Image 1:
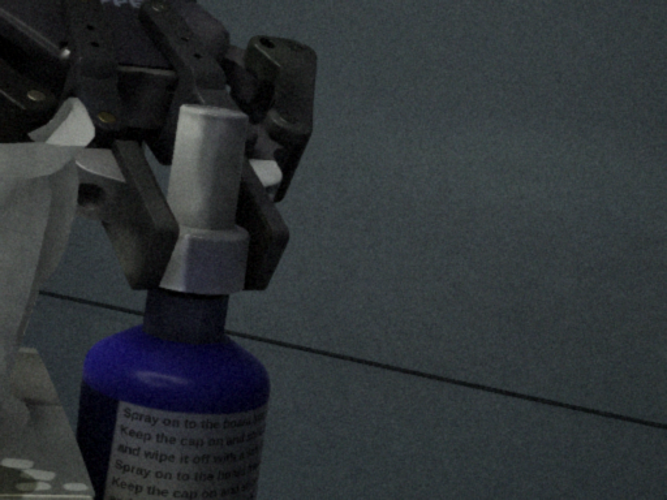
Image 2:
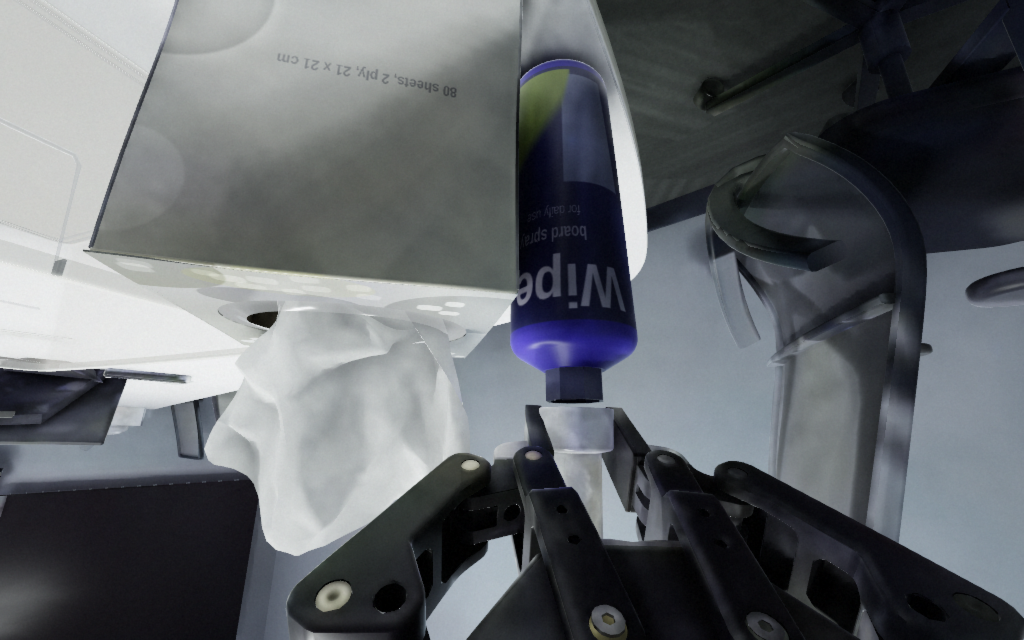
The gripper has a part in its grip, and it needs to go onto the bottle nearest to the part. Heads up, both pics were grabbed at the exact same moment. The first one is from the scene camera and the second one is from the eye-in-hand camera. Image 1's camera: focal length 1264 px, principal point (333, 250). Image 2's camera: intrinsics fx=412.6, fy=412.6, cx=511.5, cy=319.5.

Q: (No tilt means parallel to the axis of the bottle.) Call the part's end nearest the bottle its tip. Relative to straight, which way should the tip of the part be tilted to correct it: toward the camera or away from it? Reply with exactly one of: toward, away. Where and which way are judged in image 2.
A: away
